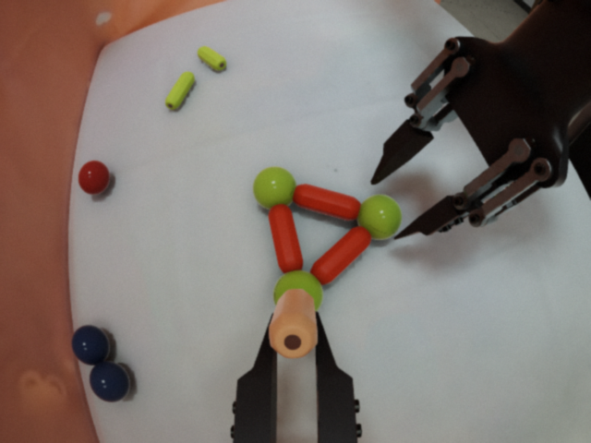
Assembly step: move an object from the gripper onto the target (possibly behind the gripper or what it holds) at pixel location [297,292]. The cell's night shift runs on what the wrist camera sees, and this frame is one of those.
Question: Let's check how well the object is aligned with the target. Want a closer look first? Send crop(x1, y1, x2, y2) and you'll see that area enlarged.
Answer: crop(250, 240, 350, 340)
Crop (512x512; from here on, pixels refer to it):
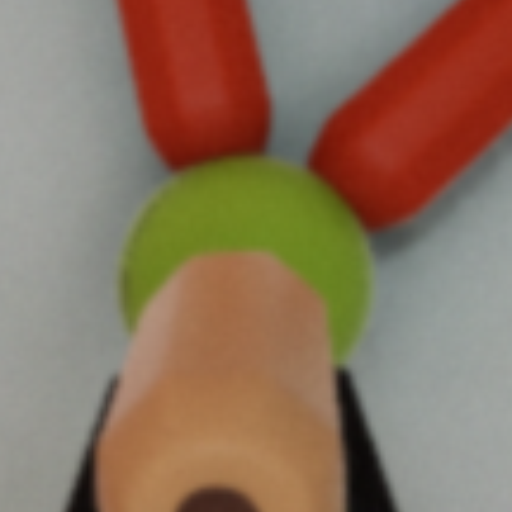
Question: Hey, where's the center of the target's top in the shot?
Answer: (241, 267)
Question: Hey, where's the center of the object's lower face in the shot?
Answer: (243, 261)
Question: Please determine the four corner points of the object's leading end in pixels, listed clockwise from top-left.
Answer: (235, 139), (367, 252), (251, 377), (119, 267)
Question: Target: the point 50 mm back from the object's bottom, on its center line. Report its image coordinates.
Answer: (229, 400)
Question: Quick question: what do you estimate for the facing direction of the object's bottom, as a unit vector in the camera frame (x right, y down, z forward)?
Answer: [0.03, 0.00, 1.00]
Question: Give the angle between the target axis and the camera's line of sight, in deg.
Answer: 7°
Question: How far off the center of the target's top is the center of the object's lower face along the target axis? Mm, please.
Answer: Can't tell exactly when looking along the axis: roughly 0 to 15 mm. A look from the side would help.
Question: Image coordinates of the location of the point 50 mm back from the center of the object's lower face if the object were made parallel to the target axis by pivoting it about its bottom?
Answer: (226, 188)
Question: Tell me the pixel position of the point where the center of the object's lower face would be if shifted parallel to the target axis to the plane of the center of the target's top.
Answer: (245, 269)
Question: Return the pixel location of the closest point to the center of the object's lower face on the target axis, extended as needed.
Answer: (239, 259)
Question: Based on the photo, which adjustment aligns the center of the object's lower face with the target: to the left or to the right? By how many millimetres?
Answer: 0 mm
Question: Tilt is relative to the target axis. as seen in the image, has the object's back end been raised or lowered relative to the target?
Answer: it's been lowered.
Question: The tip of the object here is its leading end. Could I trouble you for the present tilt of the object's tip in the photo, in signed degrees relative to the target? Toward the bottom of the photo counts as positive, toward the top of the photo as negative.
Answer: -21°
